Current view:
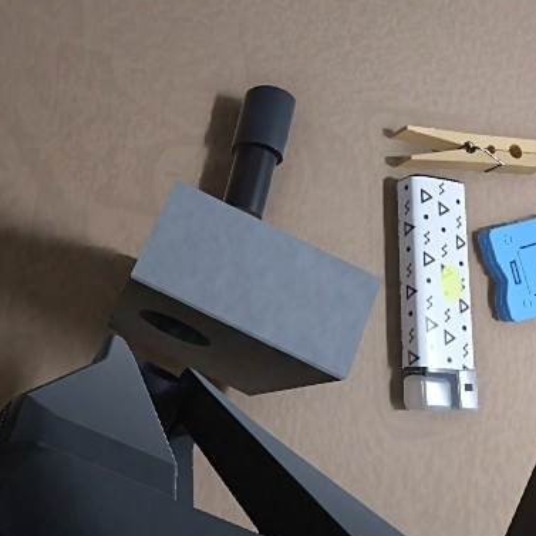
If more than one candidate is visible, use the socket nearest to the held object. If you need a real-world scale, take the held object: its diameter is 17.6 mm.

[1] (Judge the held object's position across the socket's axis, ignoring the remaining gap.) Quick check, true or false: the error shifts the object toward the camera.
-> True
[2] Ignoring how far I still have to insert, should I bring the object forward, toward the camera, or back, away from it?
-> I should bring it back.
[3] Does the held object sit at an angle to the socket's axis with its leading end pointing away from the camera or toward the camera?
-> toward
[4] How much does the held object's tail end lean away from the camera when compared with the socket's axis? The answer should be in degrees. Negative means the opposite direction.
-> 16
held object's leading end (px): (152, 368)
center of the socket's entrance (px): (174, 328)
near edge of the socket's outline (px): (178, 320)
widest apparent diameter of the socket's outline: 79 px
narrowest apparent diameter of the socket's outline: 17 px
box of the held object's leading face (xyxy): [117, 351, 188, 386]
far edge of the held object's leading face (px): (154, 364)
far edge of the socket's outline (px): (170, 335)
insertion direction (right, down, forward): [0.42, -0.86, 0.29]
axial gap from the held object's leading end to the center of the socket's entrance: 12.7 mm
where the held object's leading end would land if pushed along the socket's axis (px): (175, 318)
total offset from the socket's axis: 9.9 mm
